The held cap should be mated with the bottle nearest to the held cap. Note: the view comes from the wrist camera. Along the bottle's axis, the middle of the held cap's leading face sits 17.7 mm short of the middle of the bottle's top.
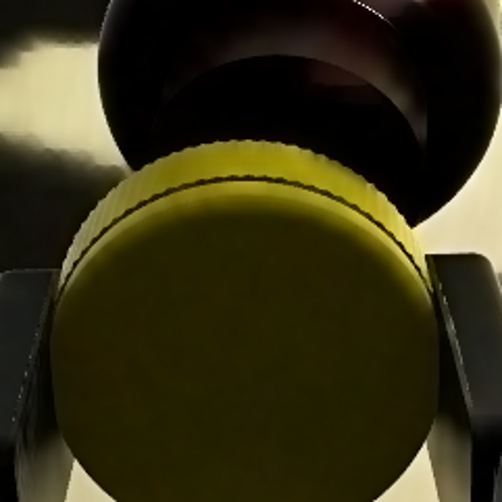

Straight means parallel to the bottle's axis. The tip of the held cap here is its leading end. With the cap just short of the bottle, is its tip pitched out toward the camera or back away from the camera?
Back away from the camera

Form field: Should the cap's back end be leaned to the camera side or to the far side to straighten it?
The back end should be leaned 12.6° to the far side.

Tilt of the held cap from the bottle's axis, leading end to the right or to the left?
Left

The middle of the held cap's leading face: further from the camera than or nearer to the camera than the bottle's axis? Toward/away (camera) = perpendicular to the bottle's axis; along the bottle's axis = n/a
Further

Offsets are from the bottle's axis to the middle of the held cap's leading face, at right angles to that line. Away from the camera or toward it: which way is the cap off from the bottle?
away

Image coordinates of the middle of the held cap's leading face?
(245, 315)

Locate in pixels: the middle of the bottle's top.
(283, 179)

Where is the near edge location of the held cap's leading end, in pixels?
(269, 139)

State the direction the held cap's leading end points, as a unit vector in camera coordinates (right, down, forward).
[-0.01, -0.38, 0.92]

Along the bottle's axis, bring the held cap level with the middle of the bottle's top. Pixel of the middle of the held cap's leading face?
(261, 221)
